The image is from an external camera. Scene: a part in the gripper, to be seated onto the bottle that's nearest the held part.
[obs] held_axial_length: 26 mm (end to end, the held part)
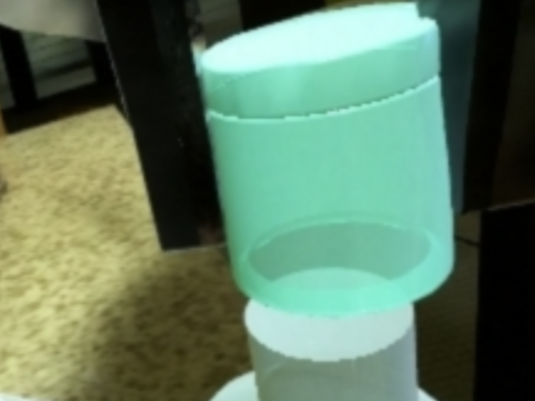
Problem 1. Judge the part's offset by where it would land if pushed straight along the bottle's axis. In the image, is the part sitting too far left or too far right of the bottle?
Right
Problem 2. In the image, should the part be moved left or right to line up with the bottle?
Left
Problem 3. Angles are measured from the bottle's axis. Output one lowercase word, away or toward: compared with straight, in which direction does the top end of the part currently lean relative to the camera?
away
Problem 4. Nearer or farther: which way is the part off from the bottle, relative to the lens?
Farther
